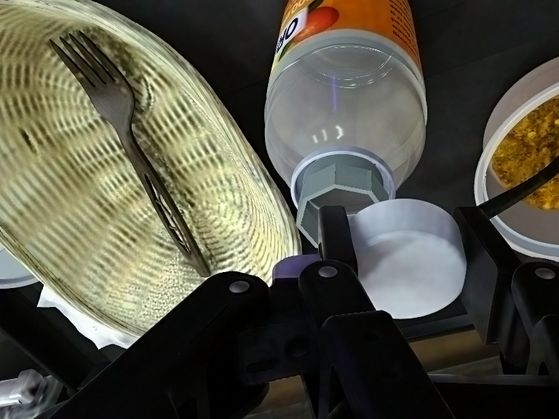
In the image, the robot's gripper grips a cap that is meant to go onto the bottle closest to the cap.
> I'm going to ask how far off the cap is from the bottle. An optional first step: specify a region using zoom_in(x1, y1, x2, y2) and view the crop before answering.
zoom_in(239, 99, 559, 419)
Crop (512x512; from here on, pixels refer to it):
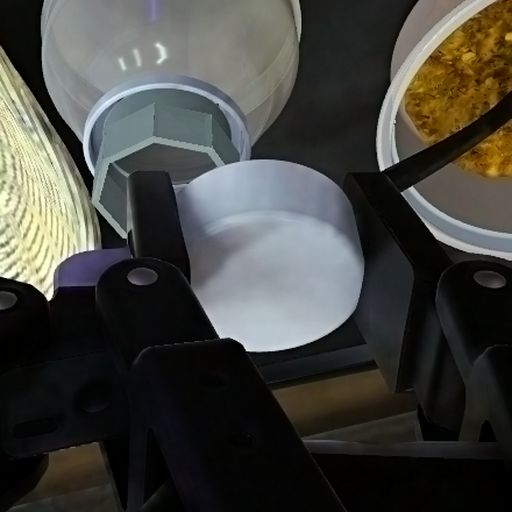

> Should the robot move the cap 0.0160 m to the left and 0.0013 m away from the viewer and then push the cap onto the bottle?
Yes. It's already straight, so go ahead.
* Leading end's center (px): [256, 232]
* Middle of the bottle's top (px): [165, 195]
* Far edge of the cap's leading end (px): [256, 297]
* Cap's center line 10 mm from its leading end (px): [261, 273]
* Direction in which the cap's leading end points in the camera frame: [0.07, -0.65, 0.76]
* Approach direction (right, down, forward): [0.08, -0.65, 0.75]
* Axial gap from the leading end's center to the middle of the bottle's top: 0.0124 m
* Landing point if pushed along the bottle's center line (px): [251, 186]
